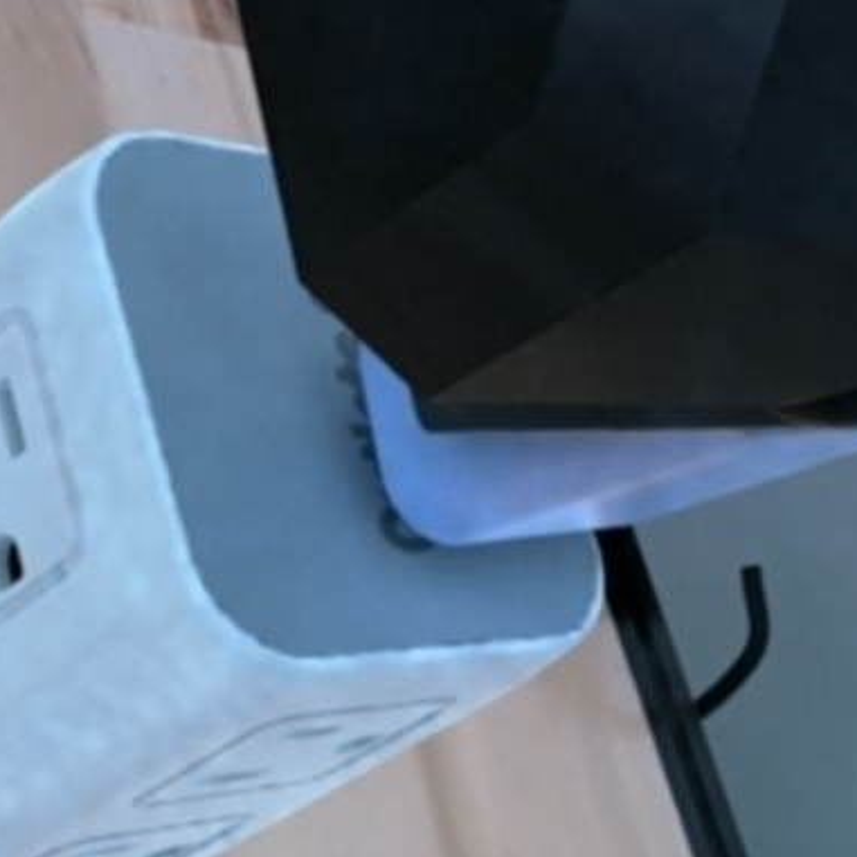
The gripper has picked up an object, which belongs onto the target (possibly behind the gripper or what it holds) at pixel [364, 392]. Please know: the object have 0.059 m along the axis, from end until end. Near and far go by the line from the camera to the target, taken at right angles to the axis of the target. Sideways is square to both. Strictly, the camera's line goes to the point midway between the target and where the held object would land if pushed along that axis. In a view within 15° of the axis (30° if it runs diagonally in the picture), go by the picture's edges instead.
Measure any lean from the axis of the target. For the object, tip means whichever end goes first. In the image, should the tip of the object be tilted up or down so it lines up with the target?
down

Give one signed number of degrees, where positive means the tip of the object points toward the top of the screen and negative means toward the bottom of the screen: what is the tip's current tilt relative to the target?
8

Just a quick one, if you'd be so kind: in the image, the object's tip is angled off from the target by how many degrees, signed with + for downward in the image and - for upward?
-8°

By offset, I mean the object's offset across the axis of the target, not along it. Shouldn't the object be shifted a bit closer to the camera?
Yes

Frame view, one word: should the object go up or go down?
up

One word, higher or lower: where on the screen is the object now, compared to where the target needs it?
lower

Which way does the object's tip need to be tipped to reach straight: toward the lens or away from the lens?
Toward the lens, by 10°.

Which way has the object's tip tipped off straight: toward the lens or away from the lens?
Away from the lens, by 10°.

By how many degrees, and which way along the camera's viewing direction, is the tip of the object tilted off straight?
10° away from the camera

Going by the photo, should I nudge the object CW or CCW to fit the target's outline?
Nudge it 2° CW.
